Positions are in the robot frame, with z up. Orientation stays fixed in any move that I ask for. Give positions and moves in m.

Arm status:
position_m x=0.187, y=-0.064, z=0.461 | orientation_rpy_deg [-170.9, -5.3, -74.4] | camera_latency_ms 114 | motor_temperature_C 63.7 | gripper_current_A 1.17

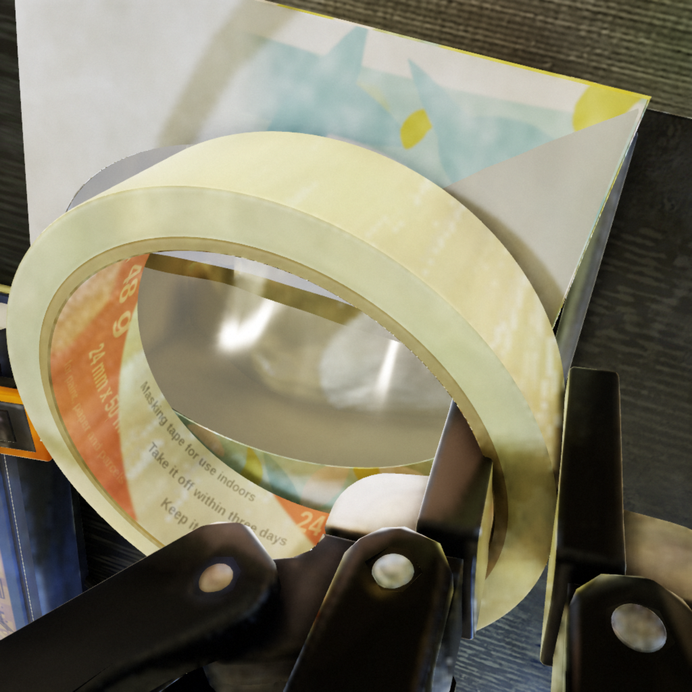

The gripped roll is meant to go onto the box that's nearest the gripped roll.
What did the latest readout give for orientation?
[-170.9, -5.3, -74.4]
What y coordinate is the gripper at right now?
-0.064
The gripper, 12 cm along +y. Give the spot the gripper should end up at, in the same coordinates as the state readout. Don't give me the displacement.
x=0.187, y=0.056, z=0.461
